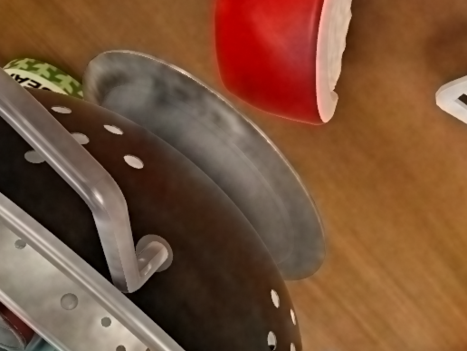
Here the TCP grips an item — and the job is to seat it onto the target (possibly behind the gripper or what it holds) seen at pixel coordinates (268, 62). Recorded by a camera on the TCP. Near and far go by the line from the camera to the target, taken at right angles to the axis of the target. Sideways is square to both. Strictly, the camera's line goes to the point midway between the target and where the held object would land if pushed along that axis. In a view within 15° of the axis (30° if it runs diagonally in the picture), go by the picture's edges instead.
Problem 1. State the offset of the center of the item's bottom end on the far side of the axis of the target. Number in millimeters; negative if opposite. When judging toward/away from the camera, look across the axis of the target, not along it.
3.3
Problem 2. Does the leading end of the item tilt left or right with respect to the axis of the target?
right
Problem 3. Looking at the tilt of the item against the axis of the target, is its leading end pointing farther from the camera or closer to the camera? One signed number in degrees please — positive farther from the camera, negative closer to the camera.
-9
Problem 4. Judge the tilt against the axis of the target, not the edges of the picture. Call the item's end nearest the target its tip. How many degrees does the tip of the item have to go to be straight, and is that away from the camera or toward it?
9°, away from the camera
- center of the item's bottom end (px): (199, 174)
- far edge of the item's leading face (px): (171, 216)
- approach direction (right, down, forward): [0.42, -0.68, 0.60]
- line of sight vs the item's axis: 66 degrees
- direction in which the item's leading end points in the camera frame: [0.57, -0.68, 0.47]
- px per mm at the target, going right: 4.3
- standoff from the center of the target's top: 34.1 mm
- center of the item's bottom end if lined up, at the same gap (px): (196, 161)
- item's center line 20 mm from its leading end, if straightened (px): (145, 250)
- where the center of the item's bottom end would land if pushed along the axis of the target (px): (269, 75)
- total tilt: 11 degrees
